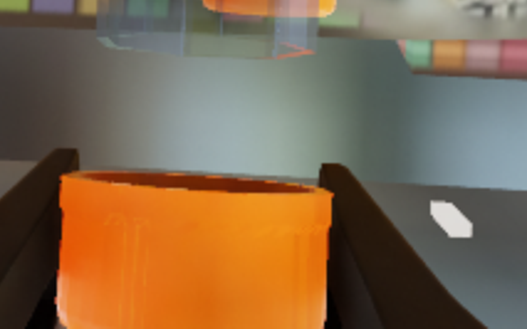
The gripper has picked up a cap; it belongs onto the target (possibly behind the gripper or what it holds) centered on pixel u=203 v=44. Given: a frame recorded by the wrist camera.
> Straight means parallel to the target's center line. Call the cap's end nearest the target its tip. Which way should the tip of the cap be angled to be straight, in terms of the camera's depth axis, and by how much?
Toward the camera, 11.1°
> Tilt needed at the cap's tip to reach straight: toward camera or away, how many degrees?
Toward, 11.1°
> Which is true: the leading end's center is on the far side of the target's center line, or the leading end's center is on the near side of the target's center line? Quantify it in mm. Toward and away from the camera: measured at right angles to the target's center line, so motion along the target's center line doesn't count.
Unclear from this view: probably between 9 mm to the near side and 3 mm to the far side. I'd look again from closer, or from another side.
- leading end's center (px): (196, 182)
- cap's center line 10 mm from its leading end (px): (191, 272)
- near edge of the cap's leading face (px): (196, 191)
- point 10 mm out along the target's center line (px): (199, 129)
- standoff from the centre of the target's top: 16 mm
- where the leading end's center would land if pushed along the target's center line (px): (203, 45)
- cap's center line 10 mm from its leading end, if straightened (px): (192, 268)
